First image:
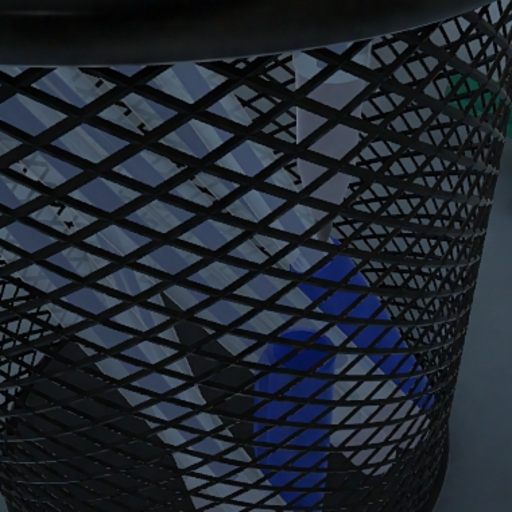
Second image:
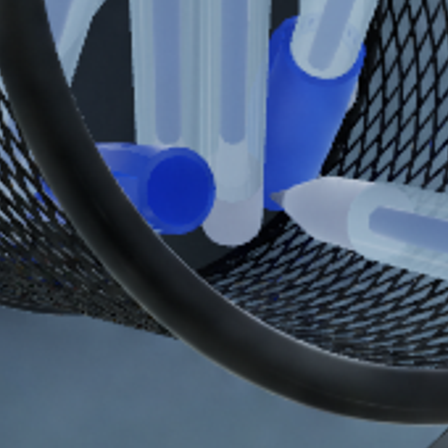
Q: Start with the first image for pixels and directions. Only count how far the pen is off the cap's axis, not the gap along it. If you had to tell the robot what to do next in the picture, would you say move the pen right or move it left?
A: I'd say move it left.

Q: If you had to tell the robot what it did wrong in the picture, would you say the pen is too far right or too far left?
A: I'd say it's too far right.

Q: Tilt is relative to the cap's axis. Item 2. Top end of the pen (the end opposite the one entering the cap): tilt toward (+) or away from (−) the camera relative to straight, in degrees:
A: 6°

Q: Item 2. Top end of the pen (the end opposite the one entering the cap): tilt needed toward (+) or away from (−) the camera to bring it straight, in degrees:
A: -6°

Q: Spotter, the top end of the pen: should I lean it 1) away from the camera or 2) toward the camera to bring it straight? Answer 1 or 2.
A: 1

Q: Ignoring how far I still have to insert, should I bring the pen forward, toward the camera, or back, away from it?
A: I should bring it forward.

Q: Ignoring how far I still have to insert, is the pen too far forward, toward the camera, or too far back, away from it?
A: It's too far back.
